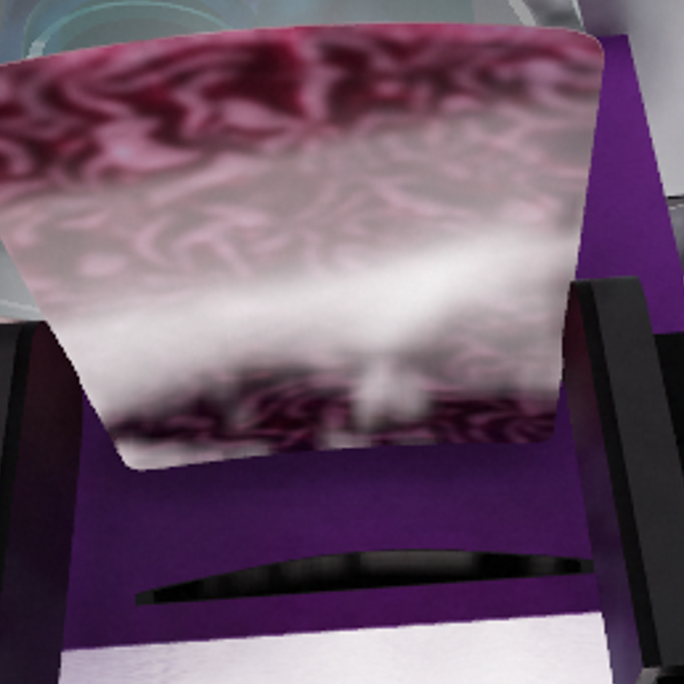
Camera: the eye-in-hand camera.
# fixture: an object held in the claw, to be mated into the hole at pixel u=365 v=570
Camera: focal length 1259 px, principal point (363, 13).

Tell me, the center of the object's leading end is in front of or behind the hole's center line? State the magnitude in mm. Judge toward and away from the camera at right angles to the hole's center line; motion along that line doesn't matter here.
behind, 11 mm
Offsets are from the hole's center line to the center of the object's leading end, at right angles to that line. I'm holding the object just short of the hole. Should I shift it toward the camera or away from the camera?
I should shift it toward the camera.
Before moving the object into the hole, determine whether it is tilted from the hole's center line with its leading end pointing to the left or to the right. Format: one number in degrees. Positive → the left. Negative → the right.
0.9
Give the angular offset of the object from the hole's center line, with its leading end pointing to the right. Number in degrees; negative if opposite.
-0.9
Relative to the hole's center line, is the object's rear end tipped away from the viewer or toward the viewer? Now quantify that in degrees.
away, 0.9 degrees
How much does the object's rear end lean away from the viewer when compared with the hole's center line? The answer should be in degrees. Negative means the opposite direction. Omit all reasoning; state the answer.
0.9
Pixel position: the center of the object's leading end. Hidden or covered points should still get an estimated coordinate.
(340, 452)
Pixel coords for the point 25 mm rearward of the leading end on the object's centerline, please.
(324, 370)
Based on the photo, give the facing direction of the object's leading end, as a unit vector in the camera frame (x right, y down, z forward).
[0.06, 0.65, 0.76]
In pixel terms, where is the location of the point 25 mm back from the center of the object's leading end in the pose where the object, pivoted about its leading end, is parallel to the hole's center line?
(321, 374)
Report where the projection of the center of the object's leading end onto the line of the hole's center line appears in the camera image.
(357, 536)
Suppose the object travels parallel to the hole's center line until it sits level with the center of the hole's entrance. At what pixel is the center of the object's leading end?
(349, 490)
